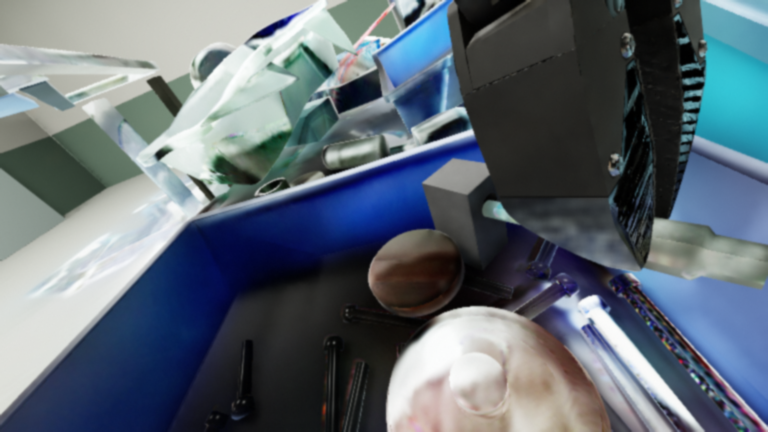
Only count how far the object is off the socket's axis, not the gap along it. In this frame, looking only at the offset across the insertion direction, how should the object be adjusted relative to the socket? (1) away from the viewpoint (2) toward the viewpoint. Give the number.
1
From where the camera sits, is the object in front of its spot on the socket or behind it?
in front
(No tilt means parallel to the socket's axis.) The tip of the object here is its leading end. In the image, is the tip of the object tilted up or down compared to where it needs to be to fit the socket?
down
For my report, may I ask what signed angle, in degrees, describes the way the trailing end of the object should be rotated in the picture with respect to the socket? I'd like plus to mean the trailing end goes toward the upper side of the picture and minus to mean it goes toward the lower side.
-3°
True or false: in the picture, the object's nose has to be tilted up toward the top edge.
True
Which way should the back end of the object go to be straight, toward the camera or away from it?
Away from the camera, by 4°.
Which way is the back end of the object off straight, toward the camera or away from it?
Toward the camera, by 4°.
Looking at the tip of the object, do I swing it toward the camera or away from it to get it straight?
Toward
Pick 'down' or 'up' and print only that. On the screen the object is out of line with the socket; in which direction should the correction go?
up
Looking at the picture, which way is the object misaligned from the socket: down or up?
Down
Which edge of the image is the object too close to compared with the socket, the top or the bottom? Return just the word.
bottom
